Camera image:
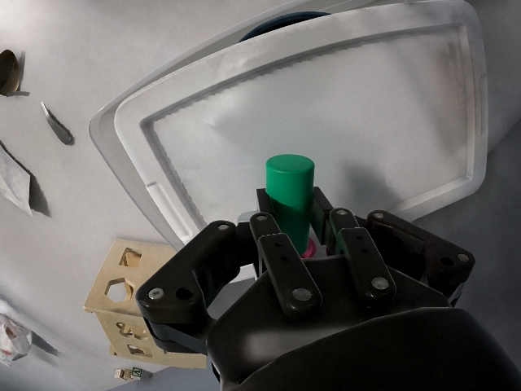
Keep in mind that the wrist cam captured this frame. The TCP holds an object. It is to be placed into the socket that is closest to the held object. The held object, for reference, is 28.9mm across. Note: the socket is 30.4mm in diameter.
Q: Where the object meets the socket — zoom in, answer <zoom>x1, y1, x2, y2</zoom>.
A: <zoom>180, 160, 340, 320</zoom>
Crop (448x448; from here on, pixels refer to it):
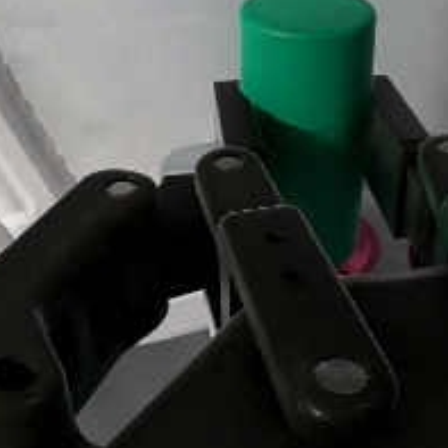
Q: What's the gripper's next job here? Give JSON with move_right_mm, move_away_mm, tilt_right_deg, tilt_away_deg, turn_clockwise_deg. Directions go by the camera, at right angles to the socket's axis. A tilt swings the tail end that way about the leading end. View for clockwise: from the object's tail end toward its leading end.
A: {"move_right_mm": 2.2, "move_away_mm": -0.1, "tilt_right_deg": -5, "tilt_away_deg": -3, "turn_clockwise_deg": 0}
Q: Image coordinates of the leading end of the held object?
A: [299, 239]
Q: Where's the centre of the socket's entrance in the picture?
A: [308, 247]
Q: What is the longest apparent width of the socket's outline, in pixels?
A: 121 px
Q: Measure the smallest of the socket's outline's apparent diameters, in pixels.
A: 82 px
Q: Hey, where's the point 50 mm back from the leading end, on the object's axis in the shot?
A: [306, 56]
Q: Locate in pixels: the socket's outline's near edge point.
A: [311, 291]
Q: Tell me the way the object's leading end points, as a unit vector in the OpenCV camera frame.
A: [0.02, 0.88, 0.48]
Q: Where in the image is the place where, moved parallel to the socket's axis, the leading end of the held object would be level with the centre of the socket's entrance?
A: [300, 247]
